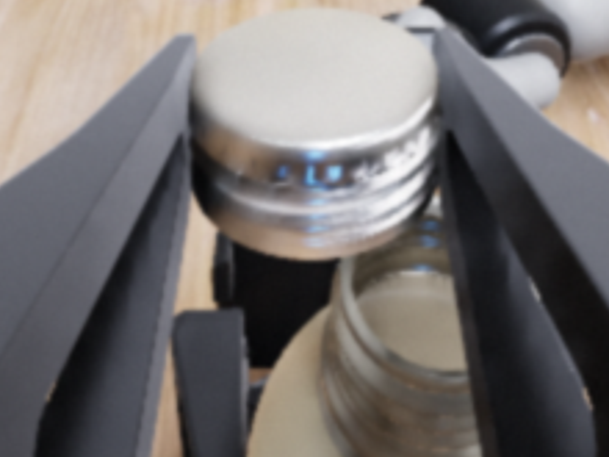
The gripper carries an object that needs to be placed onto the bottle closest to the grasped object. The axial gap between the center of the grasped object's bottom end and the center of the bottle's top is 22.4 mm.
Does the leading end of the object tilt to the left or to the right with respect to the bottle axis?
right

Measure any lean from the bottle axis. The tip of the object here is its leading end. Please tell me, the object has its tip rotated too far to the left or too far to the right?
Too far to the right.

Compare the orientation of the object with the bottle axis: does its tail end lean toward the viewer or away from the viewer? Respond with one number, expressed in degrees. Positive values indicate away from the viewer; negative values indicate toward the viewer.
8

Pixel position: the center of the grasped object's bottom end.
[315, 159]

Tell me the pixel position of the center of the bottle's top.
[437, 275]

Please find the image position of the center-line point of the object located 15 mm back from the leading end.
[315, 75]

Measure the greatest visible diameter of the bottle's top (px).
212 px

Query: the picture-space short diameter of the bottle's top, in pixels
181 px

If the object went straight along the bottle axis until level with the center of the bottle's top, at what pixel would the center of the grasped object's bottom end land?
[313, 257]

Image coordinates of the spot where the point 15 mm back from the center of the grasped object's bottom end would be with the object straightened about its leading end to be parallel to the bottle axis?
[316, 83]
